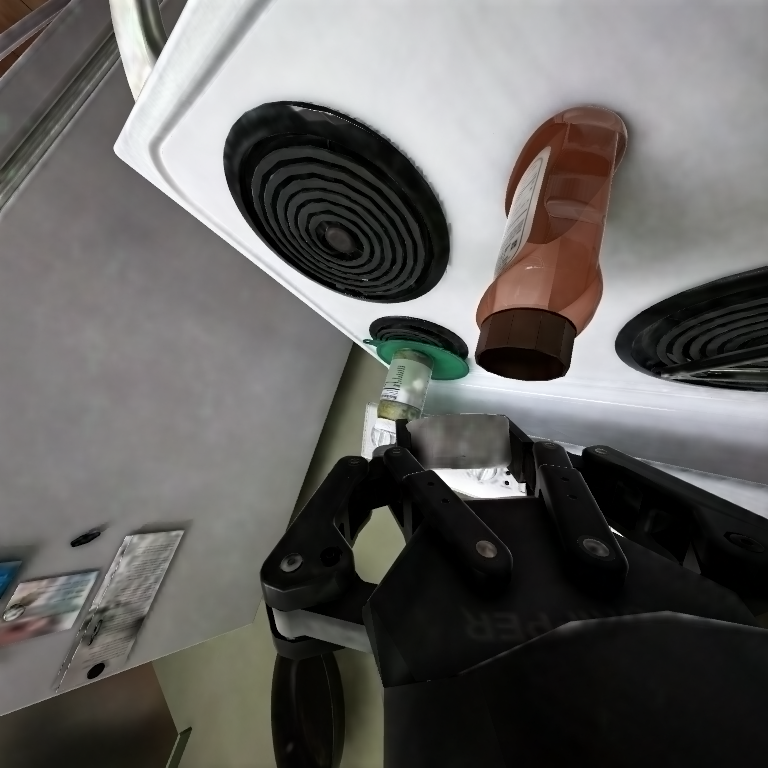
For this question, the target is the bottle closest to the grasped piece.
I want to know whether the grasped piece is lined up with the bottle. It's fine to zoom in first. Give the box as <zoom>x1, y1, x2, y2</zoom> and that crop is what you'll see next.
<zoom>340, 250, 640, 550</zoom>
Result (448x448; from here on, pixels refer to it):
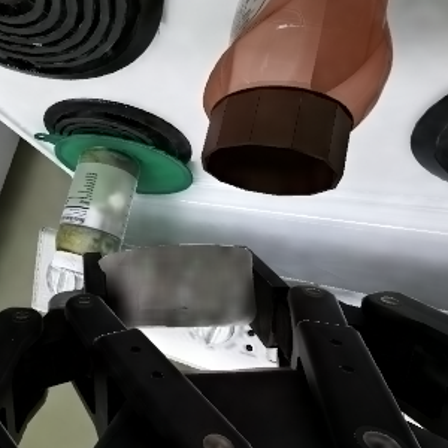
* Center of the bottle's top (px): (266, 172)
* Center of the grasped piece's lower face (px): (171, 258)
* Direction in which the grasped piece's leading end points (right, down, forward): [-0.02, -0.95, 0.31]
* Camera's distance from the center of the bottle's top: 16.8 cm
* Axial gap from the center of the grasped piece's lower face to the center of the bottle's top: 40.8 mm
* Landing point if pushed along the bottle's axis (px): (197, 159)
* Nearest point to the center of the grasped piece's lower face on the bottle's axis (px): (243, 278)
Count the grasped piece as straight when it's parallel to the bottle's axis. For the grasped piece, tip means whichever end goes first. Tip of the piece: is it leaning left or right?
Left.
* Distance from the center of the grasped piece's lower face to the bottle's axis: 25.0 mm
